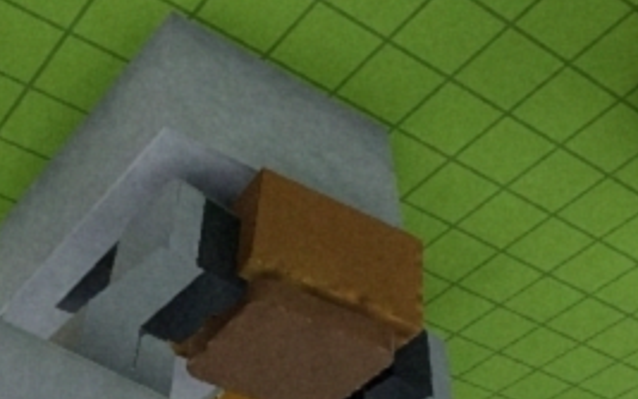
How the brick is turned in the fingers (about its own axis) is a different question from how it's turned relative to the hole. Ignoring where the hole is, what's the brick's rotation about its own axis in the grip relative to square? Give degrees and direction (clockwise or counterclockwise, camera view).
10° counterclockwise
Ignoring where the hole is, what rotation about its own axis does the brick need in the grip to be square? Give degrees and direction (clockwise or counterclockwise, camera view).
10° clockwise
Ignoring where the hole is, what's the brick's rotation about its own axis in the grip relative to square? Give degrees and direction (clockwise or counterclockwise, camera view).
10° counterclockwise
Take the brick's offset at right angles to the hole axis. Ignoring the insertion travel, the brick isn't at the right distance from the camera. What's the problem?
It's too close to the camera.
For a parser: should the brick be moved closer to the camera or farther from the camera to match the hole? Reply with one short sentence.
It should be moved farther from the camera.
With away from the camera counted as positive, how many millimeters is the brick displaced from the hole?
-17.4 mm
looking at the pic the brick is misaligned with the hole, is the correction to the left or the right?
to the left
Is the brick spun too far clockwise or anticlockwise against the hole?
anticlockwise
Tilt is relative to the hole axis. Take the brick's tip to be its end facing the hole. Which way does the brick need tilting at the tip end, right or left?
Left
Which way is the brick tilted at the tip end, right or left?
Right
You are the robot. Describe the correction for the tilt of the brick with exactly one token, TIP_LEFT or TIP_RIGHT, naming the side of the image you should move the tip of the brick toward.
TIP_LEFT
